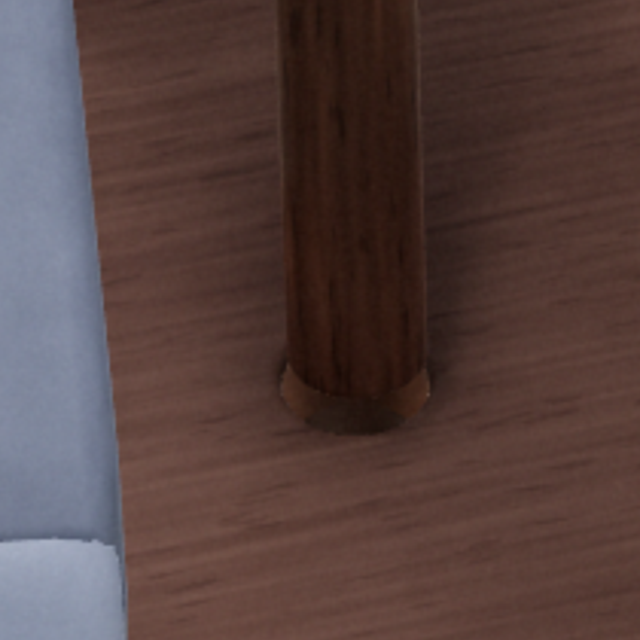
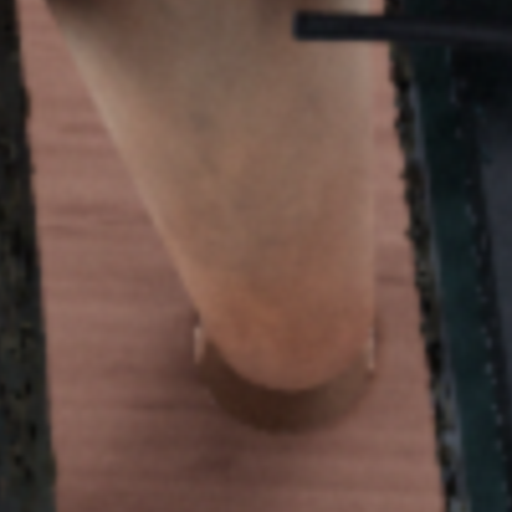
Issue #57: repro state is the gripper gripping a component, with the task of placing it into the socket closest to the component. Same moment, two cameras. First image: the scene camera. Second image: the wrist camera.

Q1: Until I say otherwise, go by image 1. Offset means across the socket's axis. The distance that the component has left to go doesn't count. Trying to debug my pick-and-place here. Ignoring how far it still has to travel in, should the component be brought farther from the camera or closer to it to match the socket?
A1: Farther

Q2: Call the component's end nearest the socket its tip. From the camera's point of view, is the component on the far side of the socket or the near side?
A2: The near side

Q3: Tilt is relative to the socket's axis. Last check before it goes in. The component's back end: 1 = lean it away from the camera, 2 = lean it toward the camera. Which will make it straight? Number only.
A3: 2

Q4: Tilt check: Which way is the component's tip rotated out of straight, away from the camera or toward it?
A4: The tip is rotated 10° toward the camera.

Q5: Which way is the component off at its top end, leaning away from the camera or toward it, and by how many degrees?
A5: Away from the camera, 10°
